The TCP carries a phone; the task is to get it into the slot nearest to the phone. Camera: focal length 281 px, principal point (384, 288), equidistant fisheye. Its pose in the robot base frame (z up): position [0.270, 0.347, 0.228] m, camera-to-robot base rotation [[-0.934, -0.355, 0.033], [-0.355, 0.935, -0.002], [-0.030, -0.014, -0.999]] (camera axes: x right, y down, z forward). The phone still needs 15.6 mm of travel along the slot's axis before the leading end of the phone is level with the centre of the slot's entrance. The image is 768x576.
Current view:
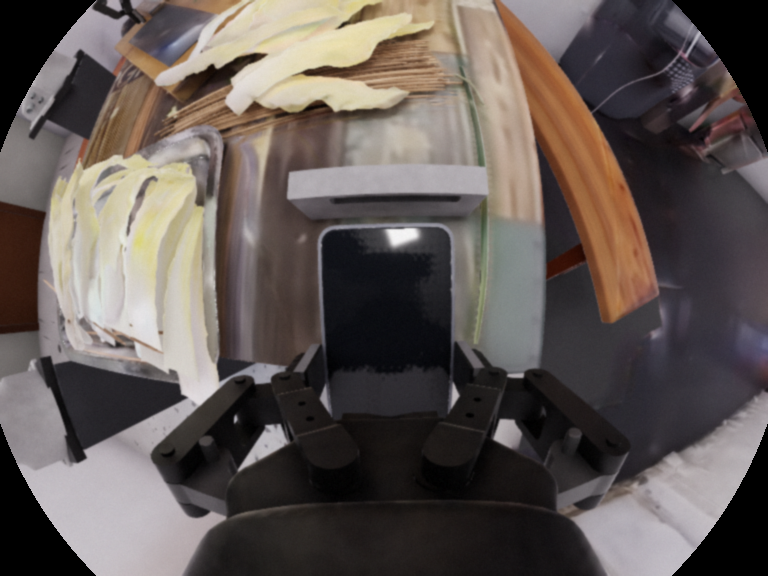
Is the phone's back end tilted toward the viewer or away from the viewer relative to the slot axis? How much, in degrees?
Away, 5°

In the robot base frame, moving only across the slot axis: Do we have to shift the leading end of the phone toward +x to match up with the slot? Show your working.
Move to the right ≈ 5.3 mm, along [-0.93, -0.37, 0.00]
Move away from the viewer ≈ 5.2 mm, along [0.00, 0.00, -1.00]
x: 5.3 × -0.93 + 5.2 × 0.0 = -4.9 mm
Final answer: No

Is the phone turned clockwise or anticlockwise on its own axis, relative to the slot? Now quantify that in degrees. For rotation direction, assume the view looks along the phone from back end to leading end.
Clockwise, 2°

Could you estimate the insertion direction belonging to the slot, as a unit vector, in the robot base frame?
[0.37, -0.93, 0.00]

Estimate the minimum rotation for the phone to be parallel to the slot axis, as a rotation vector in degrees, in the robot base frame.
[5, 2, 0]

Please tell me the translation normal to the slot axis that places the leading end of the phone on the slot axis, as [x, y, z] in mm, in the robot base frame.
[-4.9, -1.9, -5.2]

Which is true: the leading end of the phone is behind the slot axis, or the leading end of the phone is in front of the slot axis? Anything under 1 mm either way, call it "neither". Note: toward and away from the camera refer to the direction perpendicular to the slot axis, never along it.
In front

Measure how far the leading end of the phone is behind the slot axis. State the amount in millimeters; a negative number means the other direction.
-5.2
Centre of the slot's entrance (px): (395, 198)
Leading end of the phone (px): (385, 224)
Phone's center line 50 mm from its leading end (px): (387, 320)
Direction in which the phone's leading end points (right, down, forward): [-0.02, -1.00, -0.07]
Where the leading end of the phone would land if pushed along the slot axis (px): (385, 195)
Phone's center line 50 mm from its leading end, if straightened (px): (387, 321)
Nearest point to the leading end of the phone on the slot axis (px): (395, 226)
